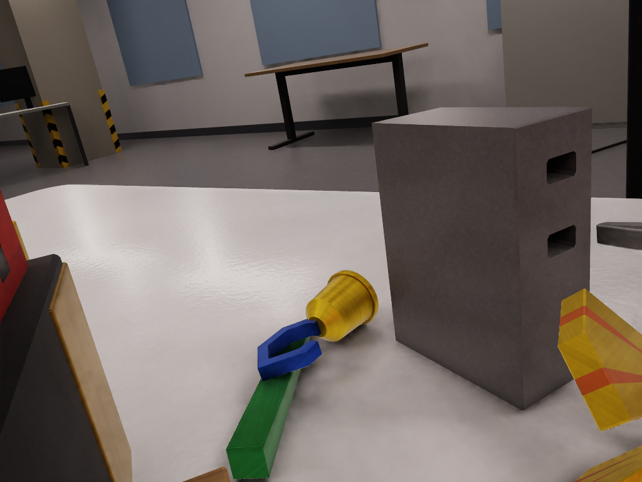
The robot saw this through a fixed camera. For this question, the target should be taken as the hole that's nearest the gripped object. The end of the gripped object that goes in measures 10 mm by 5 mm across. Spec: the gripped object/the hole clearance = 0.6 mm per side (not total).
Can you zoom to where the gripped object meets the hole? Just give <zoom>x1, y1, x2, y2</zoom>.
<zoom>512, 170, 642, 300</zoom>
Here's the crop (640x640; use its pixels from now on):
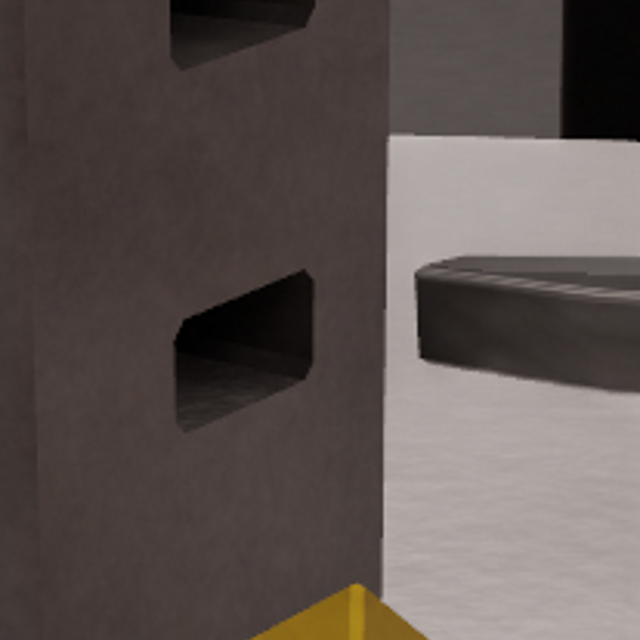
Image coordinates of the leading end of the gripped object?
[434, 308]
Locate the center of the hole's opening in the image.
[245, 350]
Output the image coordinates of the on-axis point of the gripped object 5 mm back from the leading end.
[527, 315]
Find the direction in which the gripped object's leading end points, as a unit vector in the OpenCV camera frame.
[-0.44, -0.07, 0.89]
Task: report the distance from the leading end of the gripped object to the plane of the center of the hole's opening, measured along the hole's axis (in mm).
8.2
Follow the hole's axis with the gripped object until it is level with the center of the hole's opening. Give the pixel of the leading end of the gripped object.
[286, 279]
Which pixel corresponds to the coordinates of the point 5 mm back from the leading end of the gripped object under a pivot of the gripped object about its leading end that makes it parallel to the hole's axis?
[531, 328]
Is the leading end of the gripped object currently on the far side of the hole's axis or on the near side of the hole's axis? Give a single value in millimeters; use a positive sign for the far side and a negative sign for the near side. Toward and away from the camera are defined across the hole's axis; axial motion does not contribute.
1.9
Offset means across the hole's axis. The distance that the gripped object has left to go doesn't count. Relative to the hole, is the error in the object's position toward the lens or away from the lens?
Away from the lens
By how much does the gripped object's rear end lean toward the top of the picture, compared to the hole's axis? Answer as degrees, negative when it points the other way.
6
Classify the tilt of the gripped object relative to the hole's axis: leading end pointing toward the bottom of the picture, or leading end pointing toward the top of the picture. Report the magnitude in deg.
6° down
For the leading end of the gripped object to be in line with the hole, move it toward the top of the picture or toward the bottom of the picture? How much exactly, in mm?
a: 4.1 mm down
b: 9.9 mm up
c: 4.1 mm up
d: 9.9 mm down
a
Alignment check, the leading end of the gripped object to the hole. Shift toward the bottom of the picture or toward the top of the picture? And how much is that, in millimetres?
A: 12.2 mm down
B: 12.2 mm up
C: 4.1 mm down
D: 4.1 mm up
C
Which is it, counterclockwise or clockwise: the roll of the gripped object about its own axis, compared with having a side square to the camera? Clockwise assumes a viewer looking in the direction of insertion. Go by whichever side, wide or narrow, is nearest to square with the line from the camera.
counterclockwise
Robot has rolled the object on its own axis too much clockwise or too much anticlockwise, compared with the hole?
clockwise
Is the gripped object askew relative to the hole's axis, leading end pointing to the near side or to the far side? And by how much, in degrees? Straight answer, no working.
6° to the far side
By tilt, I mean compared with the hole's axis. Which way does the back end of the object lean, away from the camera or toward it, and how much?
Toward the camera, 6 degrees.
